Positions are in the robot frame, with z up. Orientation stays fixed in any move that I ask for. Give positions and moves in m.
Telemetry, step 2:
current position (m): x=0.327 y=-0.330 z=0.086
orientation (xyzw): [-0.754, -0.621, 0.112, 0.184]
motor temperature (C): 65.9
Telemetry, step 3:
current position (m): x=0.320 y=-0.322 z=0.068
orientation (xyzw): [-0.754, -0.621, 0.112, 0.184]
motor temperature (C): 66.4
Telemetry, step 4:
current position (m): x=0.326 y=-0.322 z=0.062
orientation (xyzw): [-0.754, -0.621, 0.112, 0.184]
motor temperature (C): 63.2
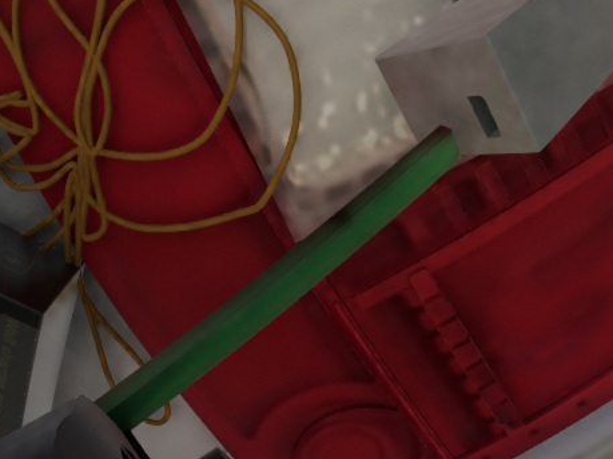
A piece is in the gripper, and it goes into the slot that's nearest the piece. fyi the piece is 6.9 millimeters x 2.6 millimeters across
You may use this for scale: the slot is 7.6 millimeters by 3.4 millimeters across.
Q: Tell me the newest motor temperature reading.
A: 63.2 C

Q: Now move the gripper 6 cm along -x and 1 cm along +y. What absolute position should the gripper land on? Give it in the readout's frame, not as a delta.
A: x=0.266 y=-0.312 z=0.062
